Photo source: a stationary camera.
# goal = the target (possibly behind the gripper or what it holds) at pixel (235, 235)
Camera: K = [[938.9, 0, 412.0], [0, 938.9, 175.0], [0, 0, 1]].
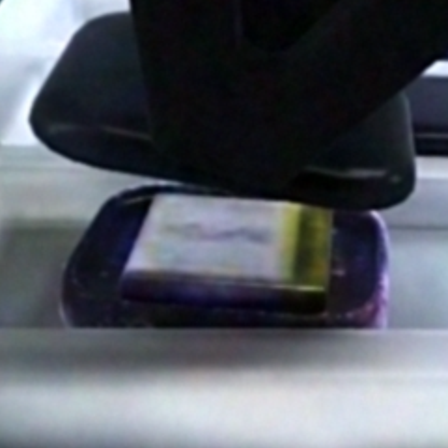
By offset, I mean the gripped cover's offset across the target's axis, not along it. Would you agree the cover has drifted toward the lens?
Yes

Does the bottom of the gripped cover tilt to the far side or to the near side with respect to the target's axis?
far side

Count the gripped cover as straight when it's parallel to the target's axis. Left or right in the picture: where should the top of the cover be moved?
Left

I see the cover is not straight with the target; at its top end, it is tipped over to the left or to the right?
It is tipped to the right.

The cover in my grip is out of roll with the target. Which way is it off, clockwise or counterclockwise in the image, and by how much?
Counterclockwise, by 1.7°.

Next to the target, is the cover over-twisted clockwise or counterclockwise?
counterclockwise
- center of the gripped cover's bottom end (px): (237, 109)
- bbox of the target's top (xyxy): [116, 189, 333, 289]
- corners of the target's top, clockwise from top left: (154, 189), (333, 201), (328, 289), (116, 275)
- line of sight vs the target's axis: 60.3°
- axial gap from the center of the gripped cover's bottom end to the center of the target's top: 26.1 mm
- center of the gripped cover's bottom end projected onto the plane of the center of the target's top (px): (232, 281)
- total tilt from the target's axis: 10.0°
